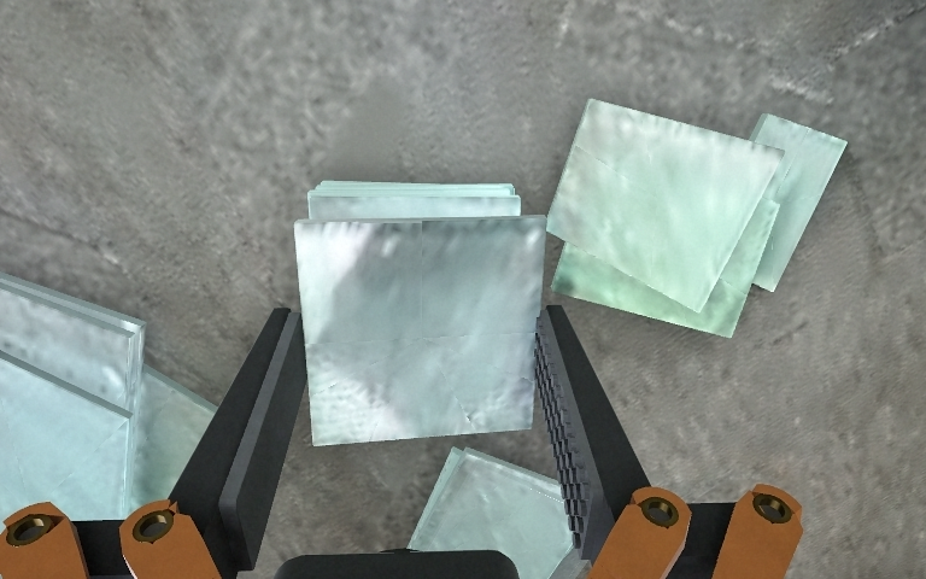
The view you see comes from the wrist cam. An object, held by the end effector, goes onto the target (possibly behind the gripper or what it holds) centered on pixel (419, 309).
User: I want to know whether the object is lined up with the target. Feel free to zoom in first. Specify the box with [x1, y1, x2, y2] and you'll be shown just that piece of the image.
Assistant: [250, 110, 640, 500]
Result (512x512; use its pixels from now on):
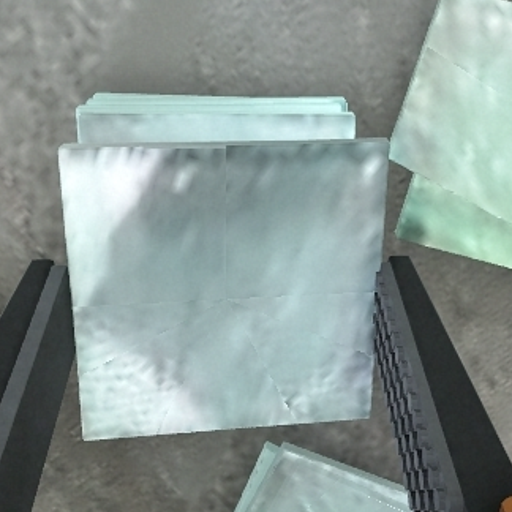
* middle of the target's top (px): [223, 262]
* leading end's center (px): [226, 294]
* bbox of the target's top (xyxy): [76, 113, 362, 396]
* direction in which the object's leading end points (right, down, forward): [-0.04, -0.38, 0.92]
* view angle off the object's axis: 27 degrees
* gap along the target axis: 18.5 mm
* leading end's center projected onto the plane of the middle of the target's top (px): [226, 262]

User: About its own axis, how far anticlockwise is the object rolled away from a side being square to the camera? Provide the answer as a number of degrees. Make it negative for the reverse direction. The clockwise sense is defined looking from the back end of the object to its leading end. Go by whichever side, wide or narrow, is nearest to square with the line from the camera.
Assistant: 3

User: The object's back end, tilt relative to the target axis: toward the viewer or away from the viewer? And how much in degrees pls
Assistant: away, 3 degrees

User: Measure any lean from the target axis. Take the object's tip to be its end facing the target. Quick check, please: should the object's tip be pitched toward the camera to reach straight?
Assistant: No
